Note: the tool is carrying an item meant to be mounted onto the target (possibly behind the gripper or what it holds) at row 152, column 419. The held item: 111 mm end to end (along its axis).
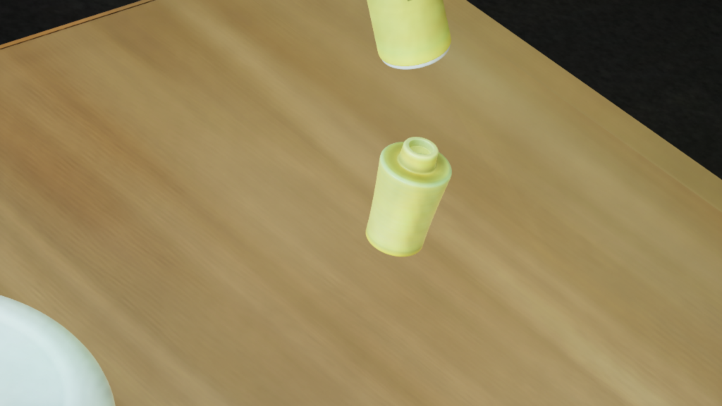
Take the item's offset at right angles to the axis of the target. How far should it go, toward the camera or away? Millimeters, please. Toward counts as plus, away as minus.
+6 mm
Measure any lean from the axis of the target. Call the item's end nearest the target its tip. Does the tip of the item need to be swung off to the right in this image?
No.
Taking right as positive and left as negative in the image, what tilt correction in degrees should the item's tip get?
-24°
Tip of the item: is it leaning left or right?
Right.
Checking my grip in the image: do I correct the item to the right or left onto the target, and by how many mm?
Right, 8 mm
